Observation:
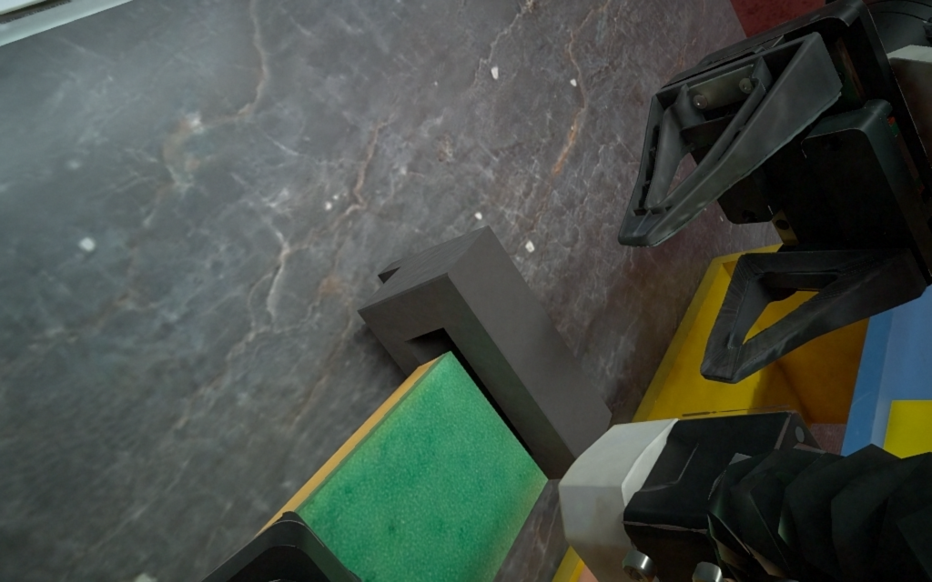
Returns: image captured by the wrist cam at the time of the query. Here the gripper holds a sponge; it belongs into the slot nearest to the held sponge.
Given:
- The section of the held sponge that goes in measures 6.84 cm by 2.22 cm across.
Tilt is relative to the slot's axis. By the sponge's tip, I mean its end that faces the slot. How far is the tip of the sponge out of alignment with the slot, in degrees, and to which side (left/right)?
5.2 degrees, right
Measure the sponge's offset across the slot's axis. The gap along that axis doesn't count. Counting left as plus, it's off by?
-10 mm
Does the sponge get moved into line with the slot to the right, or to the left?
left
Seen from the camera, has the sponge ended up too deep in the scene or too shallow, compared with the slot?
Too deep
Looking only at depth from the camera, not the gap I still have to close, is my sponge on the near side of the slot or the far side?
It's on the far side.
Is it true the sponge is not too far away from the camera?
No
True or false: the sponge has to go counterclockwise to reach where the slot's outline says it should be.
False.
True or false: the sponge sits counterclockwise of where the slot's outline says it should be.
True.
